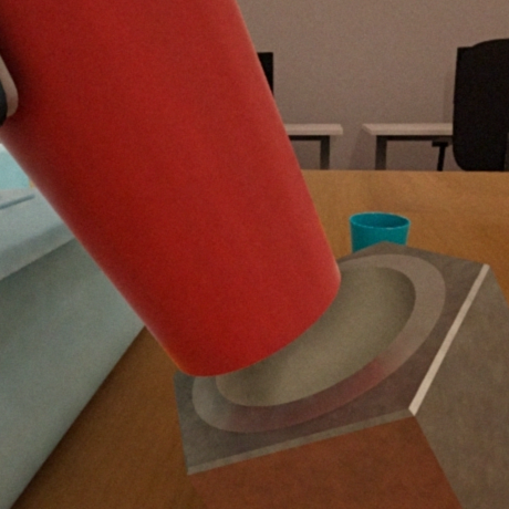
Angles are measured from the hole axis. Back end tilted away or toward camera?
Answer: toward
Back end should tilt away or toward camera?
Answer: away
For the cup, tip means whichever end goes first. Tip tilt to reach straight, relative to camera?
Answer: 3° toward the camera.
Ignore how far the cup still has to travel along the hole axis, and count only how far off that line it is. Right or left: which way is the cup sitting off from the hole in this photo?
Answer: left
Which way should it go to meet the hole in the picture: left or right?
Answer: Right
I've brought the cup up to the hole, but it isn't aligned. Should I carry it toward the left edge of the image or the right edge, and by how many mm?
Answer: The right edge, 6.9 mm
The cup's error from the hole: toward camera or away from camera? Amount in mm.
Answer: Toward camera, 1.2 mm.
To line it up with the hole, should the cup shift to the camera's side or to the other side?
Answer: the other side
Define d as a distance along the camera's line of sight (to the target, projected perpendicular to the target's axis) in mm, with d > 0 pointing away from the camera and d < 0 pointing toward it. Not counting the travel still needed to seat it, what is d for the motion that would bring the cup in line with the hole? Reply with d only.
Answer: 1.2
